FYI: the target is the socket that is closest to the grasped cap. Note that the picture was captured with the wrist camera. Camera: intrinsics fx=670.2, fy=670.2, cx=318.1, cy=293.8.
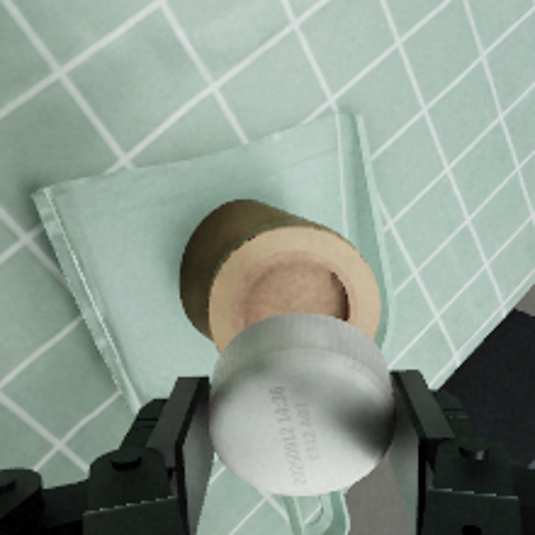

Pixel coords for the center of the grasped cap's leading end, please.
(301, 386)
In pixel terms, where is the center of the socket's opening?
(295, 312)
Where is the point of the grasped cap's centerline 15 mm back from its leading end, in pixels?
(302, 430)
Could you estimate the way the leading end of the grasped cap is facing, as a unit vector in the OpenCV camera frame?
[-0.04, -0.52, 0.86]
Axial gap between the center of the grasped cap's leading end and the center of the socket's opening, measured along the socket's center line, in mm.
Hard to tell from this far: roughly 96 to 122 mm. A closer look would help.
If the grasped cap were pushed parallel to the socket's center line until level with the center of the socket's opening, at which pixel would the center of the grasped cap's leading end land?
(278, 276)
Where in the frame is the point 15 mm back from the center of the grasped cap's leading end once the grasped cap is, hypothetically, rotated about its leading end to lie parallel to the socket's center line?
(307, 414)
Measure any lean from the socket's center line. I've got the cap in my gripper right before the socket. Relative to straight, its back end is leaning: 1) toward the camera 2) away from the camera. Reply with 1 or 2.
2
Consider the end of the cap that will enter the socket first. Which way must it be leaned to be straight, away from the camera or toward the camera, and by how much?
Away from the camera, 14°
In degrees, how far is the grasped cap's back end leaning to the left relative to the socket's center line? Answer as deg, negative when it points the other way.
7
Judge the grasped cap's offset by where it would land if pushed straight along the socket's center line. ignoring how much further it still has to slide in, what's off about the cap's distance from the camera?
it's too close
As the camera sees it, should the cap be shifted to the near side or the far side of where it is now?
the far side
